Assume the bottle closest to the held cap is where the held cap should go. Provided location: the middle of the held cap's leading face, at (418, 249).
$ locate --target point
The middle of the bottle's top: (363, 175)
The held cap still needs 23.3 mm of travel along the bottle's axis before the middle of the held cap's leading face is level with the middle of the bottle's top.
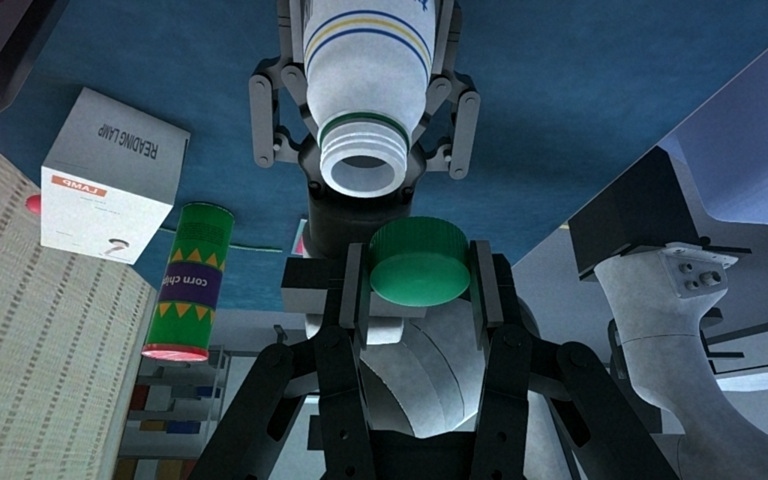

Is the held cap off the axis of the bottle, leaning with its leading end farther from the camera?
Yes
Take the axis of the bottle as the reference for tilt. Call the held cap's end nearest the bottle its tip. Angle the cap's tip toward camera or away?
toward
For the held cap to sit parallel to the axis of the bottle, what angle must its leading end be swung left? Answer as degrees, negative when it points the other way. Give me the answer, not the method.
1
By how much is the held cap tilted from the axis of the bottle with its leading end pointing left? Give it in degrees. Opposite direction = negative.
-1
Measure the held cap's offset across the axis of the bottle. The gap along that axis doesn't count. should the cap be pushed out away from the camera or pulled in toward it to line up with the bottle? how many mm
pulled in toward the camera, 20.5 mm
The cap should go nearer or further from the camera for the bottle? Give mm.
Nearer, 20.5 mm.
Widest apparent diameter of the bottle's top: 85 px
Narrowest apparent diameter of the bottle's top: 49 px
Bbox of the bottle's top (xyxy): [320, 148, 405, 198]
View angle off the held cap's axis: 52°
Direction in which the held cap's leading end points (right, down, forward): [0.03, -0.78, 0.63]
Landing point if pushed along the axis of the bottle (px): (417, 202)
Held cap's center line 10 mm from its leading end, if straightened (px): (419, 270)
